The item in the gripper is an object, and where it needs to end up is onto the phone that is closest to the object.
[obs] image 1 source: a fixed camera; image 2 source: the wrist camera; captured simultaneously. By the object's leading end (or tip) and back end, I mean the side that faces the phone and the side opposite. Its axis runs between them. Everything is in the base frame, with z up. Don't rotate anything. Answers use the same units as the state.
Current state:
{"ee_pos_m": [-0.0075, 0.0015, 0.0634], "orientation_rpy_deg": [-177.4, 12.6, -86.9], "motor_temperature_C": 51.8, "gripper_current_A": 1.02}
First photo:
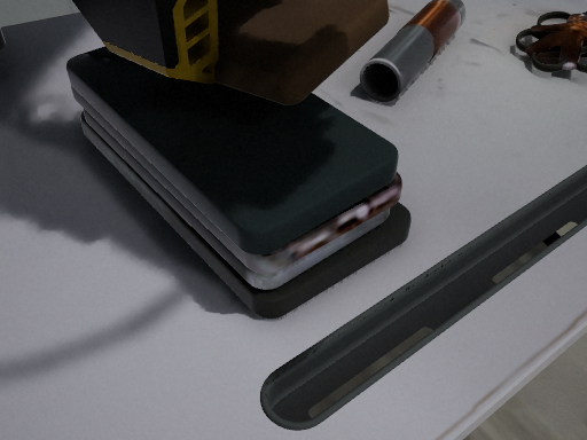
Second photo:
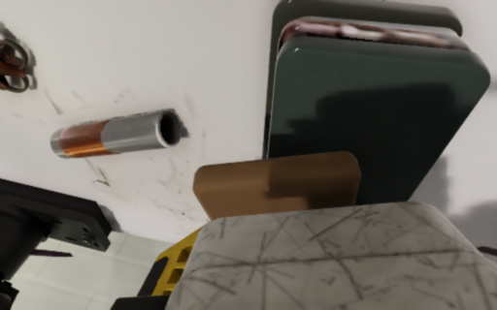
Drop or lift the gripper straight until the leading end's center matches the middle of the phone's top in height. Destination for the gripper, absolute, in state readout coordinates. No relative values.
[-0.0075, 0.0015, 0.0447]
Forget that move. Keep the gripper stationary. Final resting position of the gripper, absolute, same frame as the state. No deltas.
[-0.0075, 0.0015, 0.0634]
